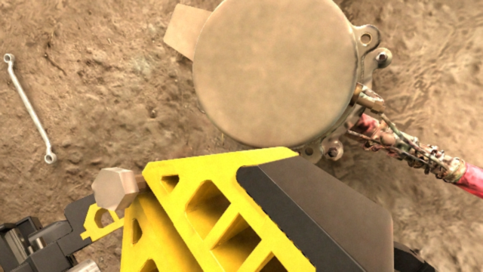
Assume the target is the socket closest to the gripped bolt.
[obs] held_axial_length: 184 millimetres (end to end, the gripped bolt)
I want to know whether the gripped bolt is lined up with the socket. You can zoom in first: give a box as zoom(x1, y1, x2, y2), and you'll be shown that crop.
zoom(250, 110, 350, 210)
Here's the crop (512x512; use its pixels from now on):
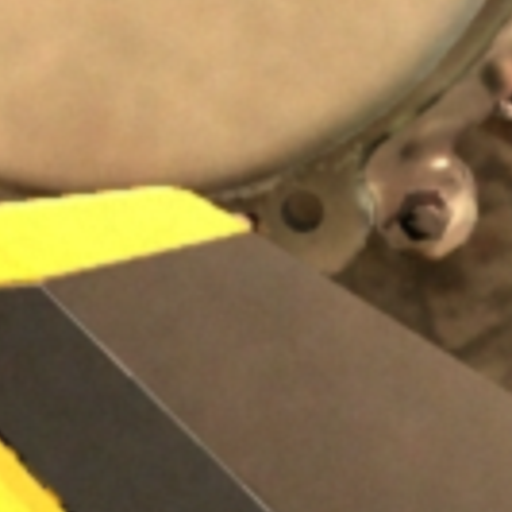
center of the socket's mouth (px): (302, 211)
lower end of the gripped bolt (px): (249, 232)
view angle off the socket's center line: 10 deg
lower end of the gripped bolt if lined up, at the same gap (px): (300, 215)
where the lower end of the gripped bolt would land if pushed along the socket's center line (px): (252, 228)
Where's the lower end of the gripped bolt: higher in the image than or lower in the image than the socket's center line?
lower
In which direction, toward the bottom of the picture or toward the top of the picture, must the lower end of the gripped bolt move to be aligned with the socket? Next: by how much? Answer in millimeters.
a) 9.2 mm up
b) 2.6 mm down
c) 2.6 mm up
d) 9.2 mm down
c
